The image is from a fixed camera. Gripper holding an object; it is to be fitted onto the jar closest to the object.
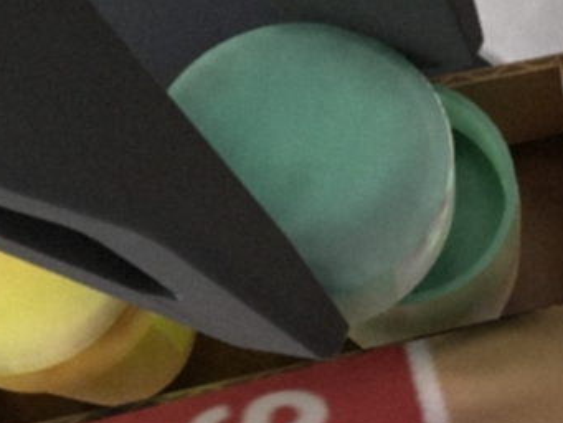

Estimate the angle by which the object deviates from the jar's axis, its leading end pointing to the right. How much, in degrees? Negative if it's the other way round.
-4
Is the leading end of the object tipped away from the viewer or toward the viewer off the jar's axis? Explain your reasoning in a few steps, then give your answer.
If it were straight, the object would be seen about 18° from end-on
It's seen about 26° from end-on
Its tail end leans 26 - 18 = 8° away from the viewer, so its leading end points toward the viewer
Final answer: toward
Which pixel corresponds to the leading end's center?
(302, 192)
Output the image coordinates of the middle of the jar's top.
(395, 188)
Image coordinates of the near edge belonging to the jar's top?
(434, 299)
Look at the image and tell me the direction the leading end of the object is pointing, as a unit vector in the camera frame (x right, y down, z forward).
[0.16, 0.50, 0.85]
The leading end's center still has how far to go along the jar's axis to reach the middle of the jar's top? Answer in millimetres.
8.5 mm
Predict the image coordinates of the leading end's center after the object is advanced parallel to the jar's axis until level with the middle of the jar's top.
(312, 215)
